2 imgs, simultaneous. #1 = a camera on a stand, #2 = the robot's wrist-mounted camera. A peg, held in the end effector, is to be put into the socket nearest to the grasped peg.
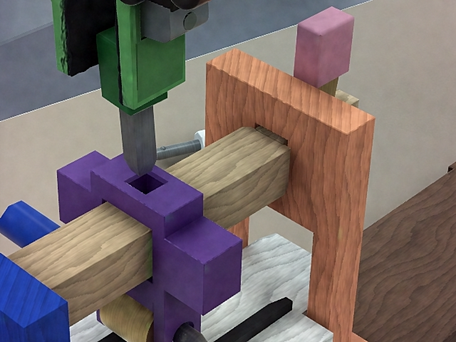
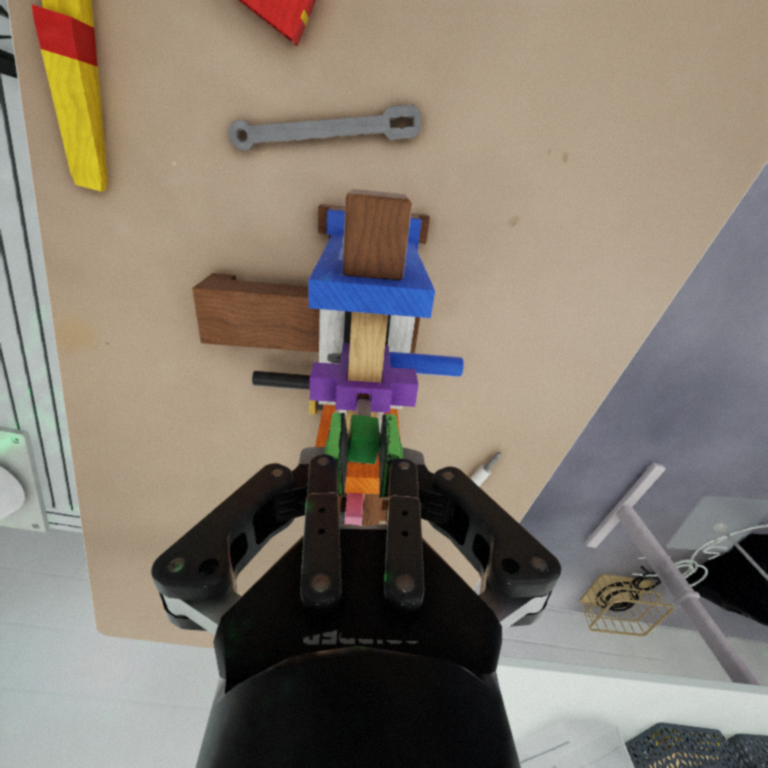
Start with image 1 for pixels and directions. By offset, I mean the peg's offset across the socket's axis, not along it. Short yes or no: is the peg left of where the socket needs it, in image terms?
Yes
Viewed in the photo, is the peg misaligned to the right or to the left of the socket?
Left
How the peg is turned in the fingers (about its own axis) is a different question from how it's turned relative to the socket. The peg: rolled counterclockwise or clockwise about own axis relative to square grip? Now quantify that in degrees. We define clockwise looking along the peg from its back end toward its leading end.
clockwise, 7.4 deg
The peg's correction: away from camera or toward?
Away from the camera.
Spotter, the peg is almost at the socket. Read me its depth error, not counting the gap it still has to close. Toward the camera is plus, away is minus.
+1.5 mm
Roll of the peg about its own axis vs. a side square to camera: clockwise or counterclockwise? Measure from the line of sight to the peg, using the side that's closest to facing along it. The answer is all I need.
counterclockwise
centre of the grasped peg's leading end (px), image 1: (141, 170)
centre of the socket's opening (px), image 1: (146, 181)
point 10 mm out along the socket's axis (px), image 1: (145, 156)
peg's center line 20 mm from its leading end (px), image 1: (137, 120)
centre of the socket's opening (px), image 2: (363, 400)
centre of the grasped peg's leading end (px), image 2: (363, 402)
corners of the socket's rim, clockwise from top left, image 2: (356, 393), (371, 394), (370, 406), (355, 405)
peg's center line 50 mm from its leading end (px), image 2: (363, 450)
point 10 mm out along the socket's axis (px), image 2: (363, 408)
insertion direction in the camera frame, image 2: [-0.02, -0.51, 0.86]
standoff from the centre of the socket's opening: 5.5 mm
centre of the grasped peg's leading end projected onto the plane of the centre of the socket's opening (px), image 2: (363, 397)
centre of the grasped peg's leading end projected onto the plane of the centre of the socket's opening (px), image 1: (141, 184)
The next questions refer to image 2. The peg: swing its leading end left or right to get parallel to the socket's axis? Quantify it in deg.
right, 1.0 deg
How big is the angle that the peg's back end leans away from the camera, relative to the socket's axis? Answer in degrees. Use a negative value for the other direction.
-3.3
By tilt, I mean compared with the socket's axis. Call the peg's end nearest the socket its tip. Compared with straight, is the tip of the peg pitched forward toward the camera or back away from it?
The tip is pitched back away from the camera.
